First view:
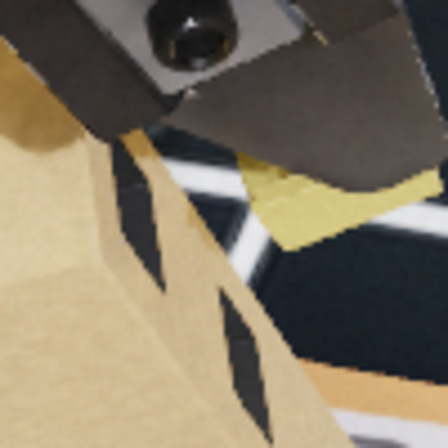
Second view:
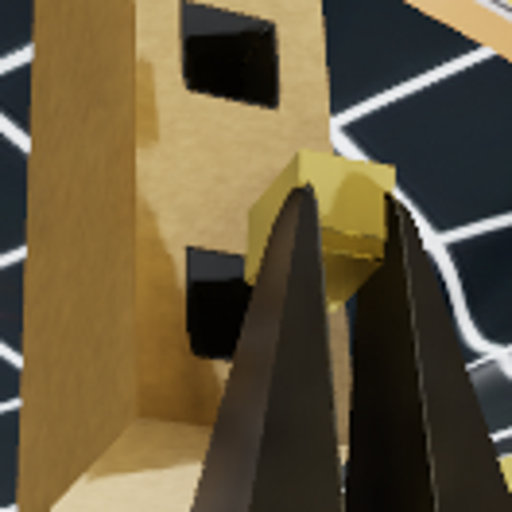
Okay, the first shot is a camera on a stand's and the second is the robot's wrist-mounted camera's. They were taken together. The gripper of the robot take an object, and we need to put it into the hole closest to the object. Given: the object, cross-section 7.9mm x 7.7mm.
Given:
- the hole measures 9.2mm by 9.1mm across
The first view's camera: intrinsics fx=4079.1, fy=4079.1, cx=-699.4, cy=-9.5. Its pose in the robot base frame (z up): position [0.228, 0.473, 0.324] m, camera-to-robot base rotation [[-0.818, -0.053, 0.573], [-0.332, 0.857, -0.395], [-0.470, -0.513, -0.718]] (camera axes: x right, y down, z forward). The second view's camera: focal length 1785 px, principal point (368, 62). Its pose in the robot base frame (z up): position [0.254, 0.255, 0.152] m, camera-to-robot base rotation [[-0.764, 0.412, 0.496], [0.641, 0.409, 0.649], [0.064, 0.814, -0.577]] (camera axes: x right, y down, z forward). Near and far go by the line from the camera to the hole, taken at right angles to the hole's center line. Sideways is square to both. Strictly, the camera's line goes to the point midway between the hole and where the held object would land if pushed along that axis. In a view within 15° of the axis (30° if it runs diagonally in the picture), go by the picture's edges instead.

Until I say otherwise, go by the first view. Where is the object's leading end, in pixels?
(253, 182)

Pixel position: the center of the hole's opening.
(135, 207)

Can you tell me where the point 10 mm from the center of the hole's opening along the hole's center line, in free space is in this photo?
(273, 171)

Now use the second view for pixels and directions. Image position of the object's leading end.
(291, 263)

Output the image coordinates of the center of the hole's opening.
(241, 308)

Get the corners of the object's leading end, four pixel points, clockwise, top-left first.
(247, 210), (336, 226), (336, 317), (244, 302)

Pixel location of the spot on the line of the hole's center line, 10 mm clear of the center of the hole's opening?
(293, 252)

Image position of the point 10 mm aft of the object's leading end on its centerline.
(339, 212)

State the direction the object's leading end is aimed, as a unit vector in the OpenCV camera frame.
[-0.40, 0.47, 0.79]

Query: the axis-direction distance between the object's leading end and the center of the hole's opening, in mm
8.5

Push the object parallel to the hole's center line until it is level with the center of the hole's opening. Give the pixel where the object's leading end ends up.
(247, 310)

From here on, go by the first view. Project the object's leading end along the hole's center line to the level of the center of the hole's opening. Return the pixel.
(136, 213)

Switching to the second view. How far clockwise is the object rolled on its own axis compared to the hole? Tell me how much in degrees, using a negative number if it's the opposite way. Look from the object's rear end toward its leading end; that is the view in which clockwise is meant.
2

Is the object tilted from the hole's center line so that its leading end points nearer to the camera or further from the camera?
Further

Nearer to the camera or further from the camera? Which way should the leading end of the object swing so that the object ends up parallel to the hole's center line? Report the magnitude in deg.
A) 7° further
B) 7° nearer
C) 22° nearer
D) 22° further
B

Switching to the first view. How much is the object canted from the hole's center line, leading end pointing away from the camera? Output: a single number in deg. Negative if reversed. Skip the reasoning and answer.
2
